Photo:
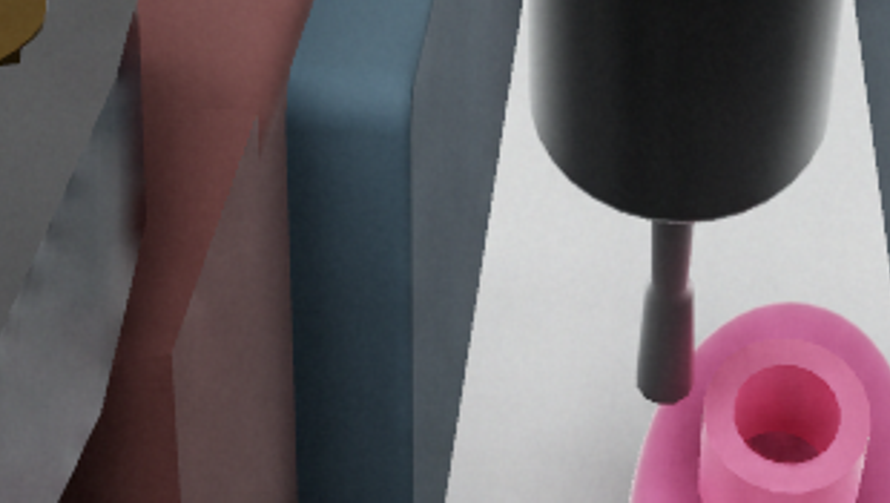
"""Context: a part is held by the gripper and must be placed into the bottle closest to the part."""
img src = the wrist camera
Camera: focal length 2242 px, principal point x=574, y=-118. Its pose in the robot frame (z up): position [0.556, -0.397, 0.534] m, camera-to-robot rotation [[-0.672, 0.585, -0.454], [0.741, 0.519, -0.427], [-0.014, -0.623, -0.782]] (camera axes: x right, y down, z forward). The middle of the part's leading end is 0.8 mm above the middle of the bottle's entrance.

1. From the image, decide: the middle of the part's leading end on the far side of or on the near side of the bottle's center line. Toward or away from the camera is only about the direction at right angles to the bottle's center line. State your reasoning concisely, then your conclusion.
Leading end at x=664, y=378, bottle at x=786, y=413
Gap along the axis ≈ 0.8 mm
Pushed straight in, it lands at x=664, y=383
Its miss has a component of 16.9 px to the far side
Scale that way ≈ 13.78 px/mm
Offset = 16.9 / 13.78 = 1.2 mm
Answer: Far side
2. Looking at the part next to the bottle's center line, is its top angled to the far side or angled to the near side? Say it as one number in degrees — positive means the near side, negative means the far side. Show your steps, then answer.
Leading end at x=664, y=378
30 mm back along its center line: x=677, y=130
If it were straight, that would be at x=673, y=139
The difference has a component of 9.3 px to the far side
At about 15.05 px/mm, that's 9.3 / 15.05 = 0.6 mm
Its top leans asin(0.6 / 30) = 1° that way, so its leading end points to the near side
Answer: -1
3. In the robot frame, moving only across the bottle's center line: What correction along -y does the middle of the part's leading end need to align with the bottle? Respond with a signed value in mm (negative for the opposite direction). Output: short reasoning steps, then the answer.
Move right ≈ 8.3 mm, along [-0.58, 0.82, 0.00]
Move to the far side ≈ -1.2 mm, along [-0.82, -0.58, 0.00]
y: 8.3 × 0.82 + -1.2 × -0.58 = 7.5 mm
Answer: -7.5
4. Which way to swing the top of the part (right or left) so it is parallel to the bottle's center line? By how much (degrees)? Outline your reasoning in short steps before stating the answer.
Leading end at x=664, y=378
30 mm back along its center line: x=677, y=130
If it were straight, that would be at x=673, y=139
The difference has a component of 2.8 px right
At about 17.66 px/mm, that's 2.8 / 17.66 = 0.2 mm
Its top leans asin(0.2 / 30) = 0° that way
Answer: 0°
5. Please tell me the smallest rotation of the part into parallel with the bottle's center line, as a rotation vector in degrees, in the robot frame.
[0, 1, 0]
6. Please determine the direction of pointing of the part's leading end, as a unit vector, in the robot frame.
[0.02, 0.01, -1.00]
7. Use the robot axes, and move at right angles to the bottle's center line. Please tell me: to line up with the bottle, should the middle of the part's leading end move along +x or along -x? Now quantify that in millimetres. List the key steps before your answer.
Move right ≈ 8.3 mm, along [-0.58, 0.82, 0.00]
Move to the far side ≈ -1.2 mm, along [-0.82, -0.58, 0.00]
x: 8.3 × -0.58 + -1.2 × -0.82 = -3.8 mm
Answer: -x, 3.8 mm
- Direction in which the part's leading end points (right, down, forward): [0.01, 0.64, 0.77]
